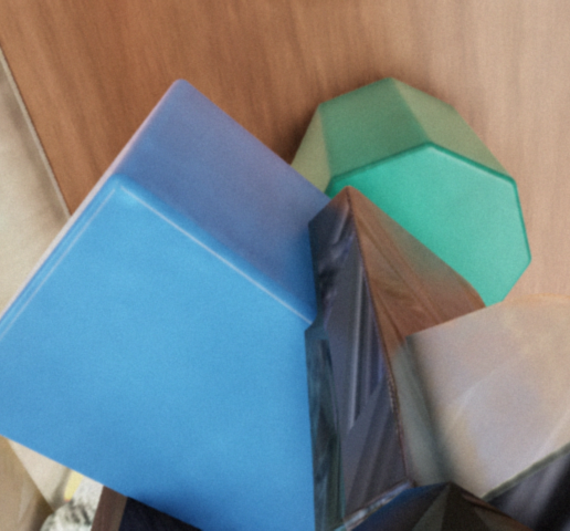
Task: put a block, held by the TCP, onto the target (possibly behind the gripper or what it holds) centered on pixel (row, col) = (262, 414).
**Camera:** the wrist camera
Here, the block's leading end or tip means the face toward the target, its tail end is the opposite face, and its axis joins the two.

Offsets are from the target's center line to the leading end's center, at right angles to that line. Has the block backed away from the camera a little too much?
No

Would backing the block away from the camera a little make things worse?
No

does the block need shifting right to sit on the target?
yes

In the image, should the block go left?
No
